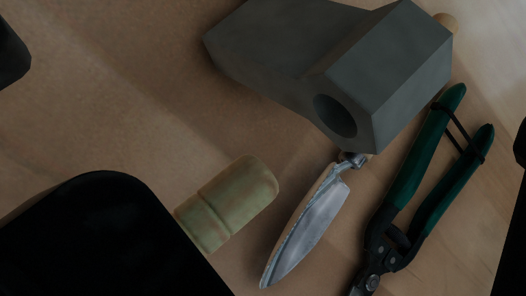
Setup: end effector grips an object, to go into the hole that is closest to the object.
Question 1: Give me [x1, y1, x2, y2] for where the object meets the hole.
[170, 0, 450, 280]
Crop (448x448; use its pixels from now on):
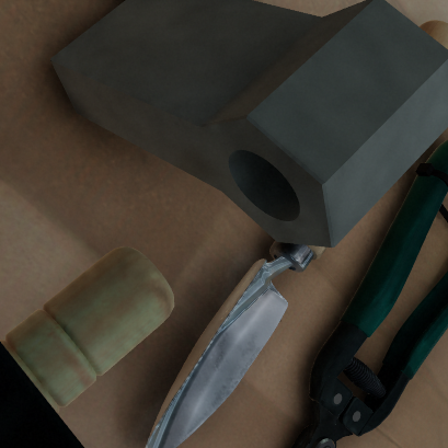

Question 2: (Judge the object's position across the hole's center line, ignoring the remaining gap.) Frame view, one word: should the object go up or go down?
down

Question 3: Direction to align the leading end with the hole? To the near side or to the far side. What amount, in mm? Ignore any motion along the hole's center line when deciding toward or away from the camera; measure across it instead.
Near side, 3.2 mm

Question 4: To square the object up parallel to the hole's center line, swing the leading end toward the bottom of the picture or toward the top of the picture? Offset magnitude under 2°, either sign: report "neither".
Up

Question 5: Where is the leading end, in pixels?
(153, 272)

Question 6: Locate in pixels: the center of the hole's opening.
(263, 186)

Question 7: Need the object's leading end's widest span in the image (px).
78 px

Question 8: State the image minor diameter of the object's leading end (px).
19 px

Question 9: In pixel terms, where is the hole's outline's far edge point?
(248, 199)

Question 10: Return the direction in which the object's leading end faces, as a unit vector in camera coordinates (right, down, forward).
[0.75, -0.61, 0.27]

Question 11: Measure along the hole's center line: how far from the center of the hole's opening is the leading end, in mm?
27.8 mm

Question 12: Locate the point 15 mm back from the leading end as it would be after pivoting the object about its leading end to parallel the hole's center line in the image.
(97, 326)

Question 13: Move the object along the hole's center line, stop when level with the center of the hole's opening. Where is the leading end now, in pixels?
(248, 181)
